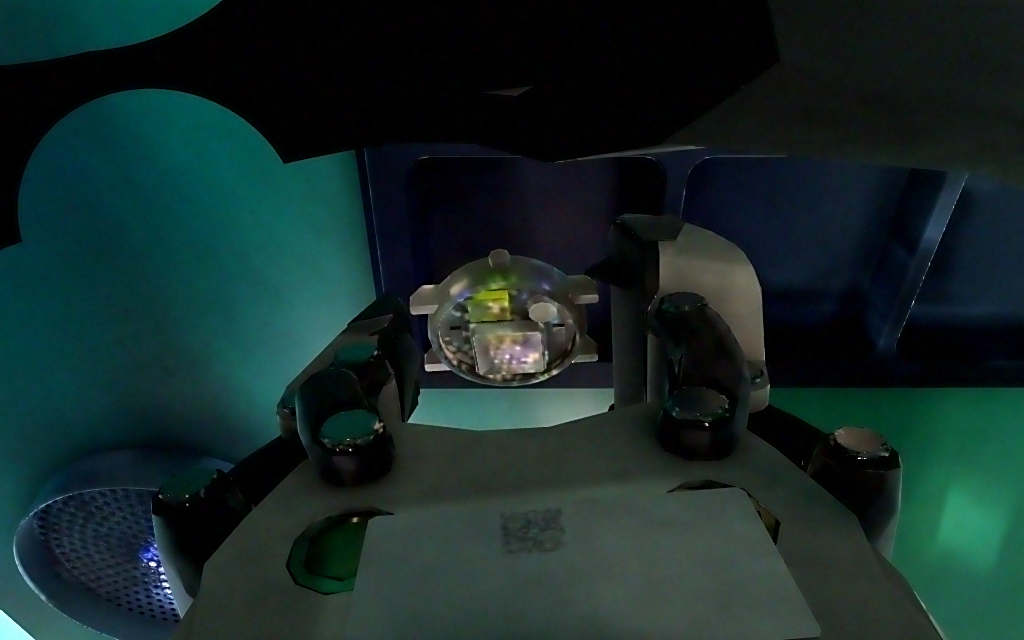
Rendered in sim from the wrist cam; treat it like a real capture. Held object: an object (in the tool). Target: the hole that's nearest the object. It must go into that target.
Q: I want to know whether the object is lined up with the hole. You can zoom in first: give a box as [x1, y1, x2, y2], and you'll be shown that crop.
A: [300, 0, 890, 590]
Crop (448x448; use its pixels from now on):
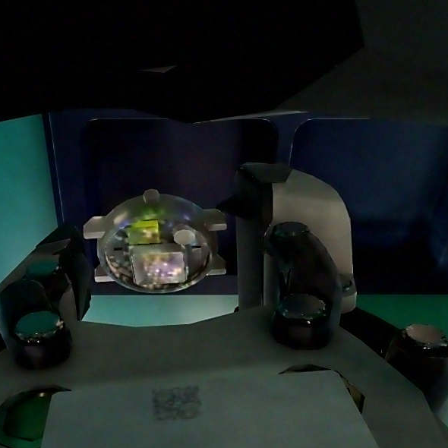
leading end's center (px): [157, 234]
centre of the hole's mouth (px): [177, 204]
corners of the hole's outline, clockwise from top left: [78, 119], [280, 119], [257, 274], [94, 274]
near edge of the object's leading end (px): [155, 190]
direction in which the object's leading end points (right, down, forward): [-0.01, -0.72, 0.69]
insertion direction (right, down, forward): [0.00, -0.61, 0.79]
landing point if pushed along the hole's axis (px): [157, 204]
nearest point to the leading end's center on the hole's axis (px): [179, 234]
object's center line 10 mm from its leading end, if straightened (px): [157, 254]
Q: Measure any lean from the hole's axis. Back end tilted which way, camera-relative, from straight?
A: Away from the camera.
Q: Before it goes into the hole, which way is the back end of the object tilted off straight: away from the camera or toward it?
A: The back end is tilted 8° away from the camera.
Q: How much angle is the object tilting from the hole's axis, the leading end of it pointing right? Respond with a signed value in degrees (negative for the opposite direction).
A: 0
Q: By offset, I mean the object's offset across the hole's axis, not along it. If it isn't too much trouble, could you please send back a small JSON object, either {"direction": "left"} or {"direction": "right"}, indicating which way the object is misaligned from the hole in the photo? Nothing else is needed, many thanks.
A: {"direction": "left"}
